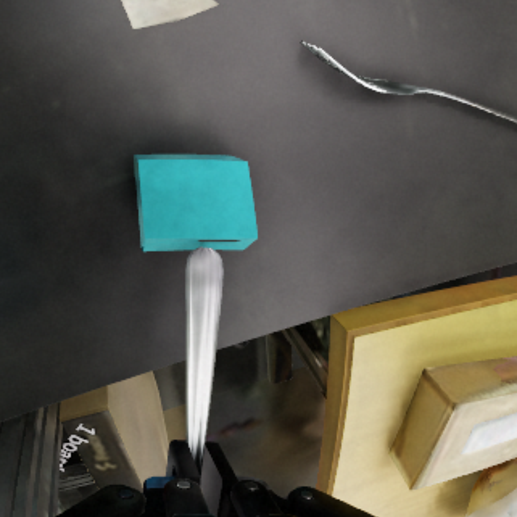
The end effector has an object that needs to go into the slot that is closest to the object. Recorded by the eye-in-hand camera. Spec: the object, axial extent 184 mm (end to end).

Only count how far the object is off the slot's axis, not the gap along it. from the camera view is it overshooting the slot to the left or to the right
to the left
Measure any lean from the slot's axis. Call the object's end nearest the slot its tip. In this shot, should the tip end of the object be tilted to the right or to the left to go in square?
It should be tilted to the left.
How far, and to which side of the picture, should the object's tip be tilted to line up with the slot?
6° to the left
